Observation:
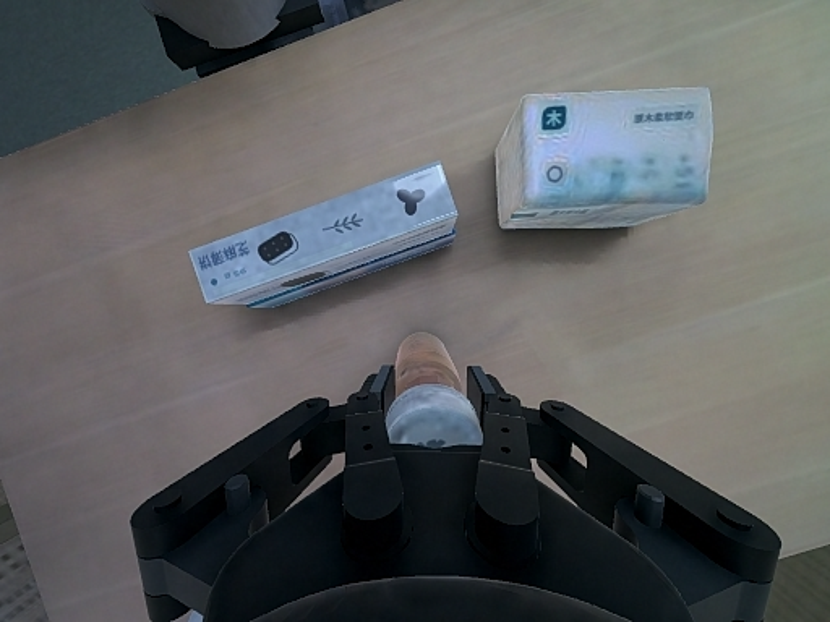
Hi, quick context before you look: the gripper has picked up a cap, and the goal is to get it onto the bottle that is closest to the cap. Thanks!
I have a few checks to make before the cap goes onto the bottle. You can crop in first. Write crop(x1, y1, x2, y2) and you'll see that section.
crop(310, 290, 510, 490)
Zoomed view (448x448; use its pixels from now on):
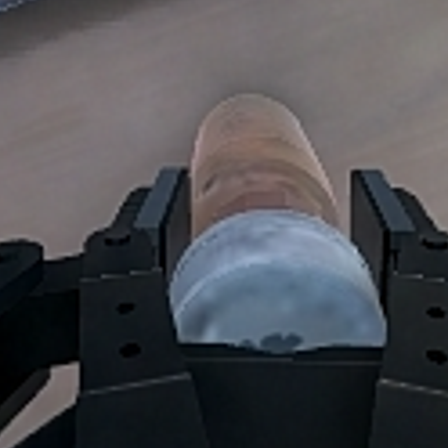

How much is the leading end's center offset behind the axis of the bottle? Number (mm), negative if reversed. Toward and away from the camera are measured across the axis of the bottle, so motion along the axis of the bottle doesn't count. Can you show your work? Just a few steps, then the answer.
Leading end at [271, 306], bottle at [268, 278]
Gap along the axis ≈ 21.5 mm
Pushed straight on, it lands at [269, 264]
Its miss has a component of 13.6 px toward the viewer
Scale that way ≈ 4.28 px/mm
Offset = 13.6 / 4.28 = 3.2 mm
So: -3.2

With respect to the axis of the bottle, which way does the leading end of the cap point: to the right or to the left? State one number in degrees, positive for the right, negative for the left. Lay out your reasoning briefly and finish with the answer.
Leading end at [271, 306]
10 mm back along its center line: [273, 338]
If it were straight, that would be at [273, 330]
The difference has a component of 0.2 px to the right
At about 5.55 px/mm, that's 0.2 / 5.55 = 0.0 mm
Its tail end leans asin(0.0 / 10) = 0° that way
So: 0

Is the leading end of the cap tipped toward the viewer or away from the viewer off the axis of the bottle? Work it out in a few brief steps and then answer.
If it were straight, the cap would be seen about 24° from end-on
It's seen about 33° from end-on
Its tail end leans 33 - 24 = 9° away from the viewer, so its leading end points toward the viewer
So: Toward

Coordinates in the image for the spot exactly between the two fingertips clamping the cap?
[270, 212]

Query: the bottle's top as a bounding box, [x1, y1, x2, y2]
[194, 205, 343, 352]

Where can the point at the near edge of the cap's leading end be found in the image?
[265, 208]

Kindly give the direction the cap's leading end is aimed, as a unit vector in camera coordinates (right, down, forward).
[0.02, -0.16, 0.99]
